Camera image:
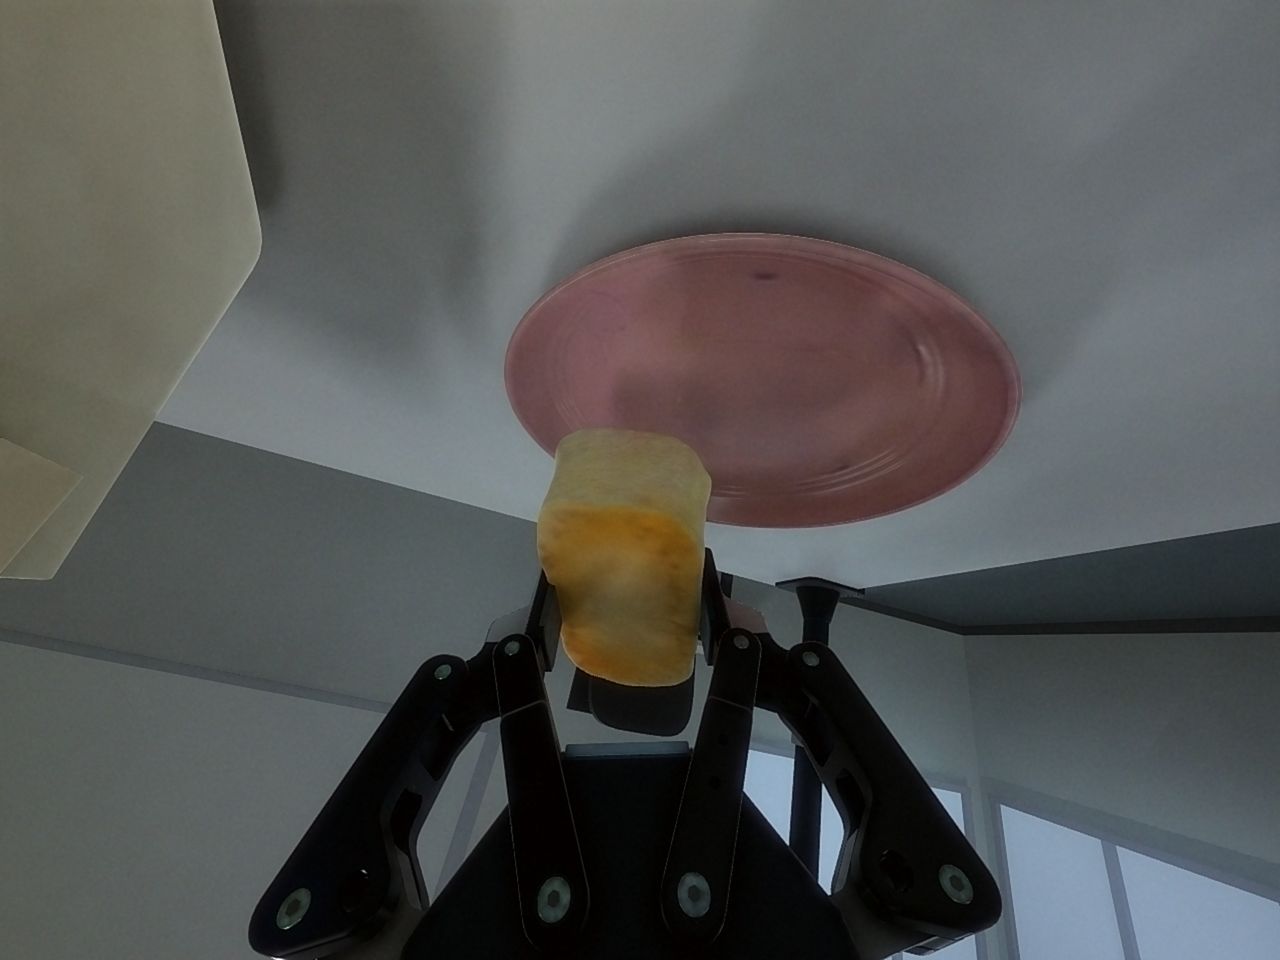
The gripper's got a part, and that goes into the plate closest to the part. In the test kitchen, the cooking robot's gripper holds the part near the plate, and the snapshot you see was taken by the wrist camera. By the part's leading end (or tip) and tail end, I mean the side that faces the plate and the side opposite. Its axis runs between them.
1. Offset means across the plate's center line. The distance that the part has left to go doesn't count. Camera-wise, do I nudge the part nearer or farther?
nearer

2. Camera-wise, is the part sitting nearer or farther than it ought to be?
farther

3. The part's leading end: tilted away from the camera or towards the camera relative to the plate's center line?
away

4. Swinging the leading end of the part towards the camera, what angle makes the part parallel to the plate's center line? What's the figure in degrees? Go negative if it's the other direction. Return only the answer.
27

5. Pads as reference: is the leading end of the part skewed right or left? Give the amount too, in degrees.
13 degrees right
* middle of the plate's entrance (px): [722, 449]
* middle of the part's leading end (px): [635, 534]
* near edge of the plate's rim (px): [791, 249]
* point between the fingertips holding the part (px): [628, 560]
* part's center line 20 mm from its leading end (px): [625, 570]
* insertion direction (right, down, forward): [0.20, -0.89, 0.41]
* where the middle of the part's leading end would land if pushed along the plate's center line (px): [655, 446]
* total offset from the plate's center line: 31.9 mm
